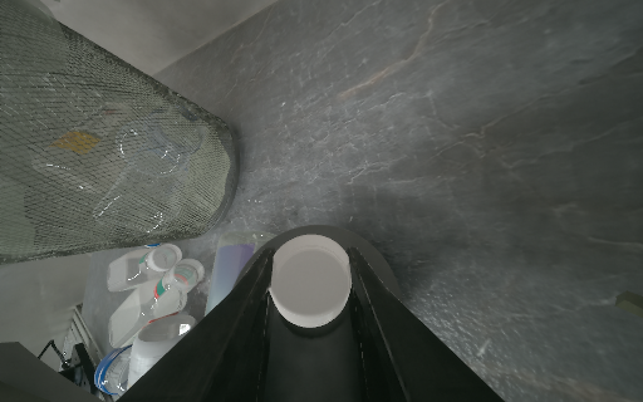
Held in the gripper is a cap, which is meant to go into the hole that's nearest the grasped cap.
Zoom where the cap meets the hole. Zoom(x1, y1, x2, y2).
zoom(220, 210, 370, 360)
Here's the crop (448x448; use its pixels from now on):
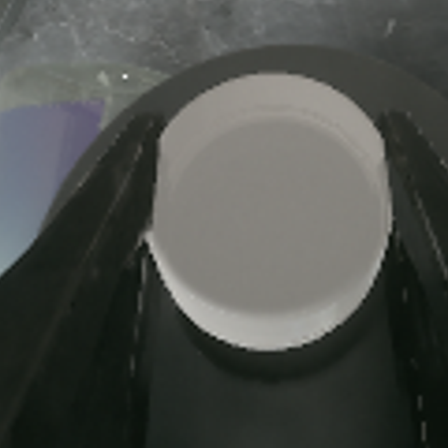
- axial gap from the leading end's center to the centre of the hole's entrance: 1.75 cm
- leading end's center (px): [271, 216]
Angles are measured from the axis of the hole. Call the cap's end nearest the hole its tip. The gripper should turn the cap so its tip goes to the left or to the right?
So the tip goes to the right.
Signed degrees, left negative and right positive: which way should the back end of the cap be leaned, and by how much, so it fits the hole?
-4.5°
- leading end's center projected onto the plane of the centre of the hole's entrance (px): [281, 249]
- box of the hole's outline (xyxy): [167, 145, 388, 382]
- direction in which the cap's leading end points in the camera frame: [-0.01, 0.69, 0.73]
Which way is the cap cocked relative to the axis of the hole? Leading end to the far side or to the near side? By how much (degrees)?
far side, 1.8°
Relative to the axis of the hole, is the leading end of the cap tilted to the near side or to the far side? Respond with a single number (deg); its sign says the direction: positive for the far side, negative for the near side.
+1.8
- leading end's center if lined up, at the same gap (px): [267, 214]
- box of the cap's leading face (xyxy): [157, 114, 385, 349]
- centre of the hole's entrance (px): [277, 248]
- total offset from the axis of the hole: 0.09 cm
